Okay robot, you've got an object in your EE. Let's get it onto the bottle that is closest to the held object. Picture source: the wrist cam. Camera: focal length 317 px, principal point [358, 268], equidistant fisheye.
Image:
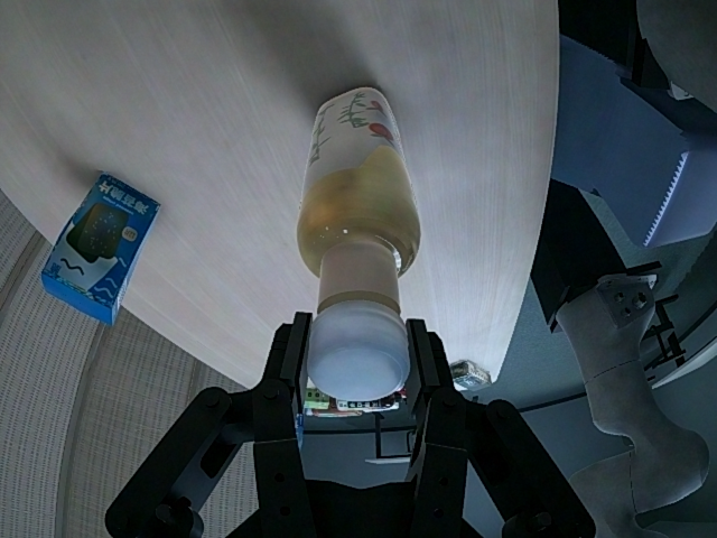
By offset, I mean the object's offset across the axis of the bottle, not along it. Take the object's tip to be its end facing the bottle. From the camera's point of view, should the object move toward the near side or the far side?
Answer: Toward the near side.

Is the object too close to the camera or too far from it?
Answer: Too far
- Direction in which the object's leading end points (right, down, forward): [0.00, -0.55, 0.83]
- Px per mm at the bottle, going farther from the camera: 1.2
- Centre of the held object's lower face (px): [358, 337]

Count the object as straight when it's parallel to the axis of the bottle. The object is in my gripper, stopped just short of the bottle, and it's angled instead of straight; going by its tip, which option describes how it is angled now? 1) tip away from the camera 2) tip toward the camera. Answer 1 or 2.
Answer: 1

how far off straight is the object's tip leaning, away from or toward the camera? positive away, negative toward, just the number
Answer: +18.4°
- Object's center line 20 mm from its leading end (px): [358, 374]
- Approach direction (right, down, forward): [0.00, -0.79, 0.62]
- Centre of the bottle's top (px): [358, 314]
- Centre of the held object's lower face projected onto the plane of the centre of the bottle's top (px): [358, 320]
